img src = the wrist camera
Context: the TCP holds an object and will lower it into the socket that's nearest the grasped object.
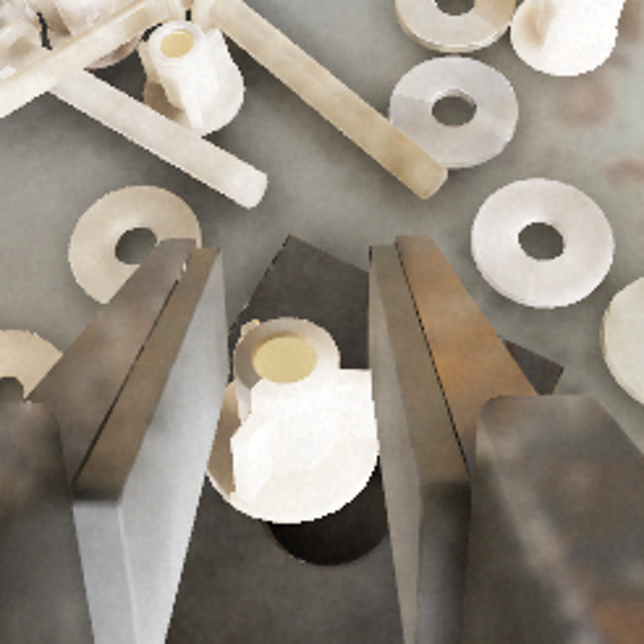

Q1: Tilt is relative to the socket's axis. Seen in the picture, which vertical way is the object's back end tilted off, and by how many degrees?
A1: Up, 22°

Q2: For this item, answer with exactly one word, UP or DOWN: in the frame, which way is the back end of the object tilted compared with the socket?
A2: UP

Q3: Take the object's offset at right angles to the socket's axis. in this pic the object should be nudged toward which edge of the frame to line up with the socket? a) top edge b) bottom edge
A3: b

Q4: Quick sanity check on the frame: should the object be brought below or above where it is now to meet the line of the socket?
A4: Below

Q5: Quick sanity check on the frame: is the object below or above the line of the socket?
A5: Above

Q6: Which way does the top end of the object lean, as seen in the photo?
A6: Right

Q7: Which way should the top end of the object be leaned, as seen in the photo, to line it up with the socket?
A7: Left

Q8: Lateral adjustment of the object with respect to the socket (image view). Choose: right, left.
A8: Right

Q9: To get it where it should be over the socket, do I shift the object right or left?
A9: right

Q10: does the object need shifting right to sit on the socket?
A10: yes
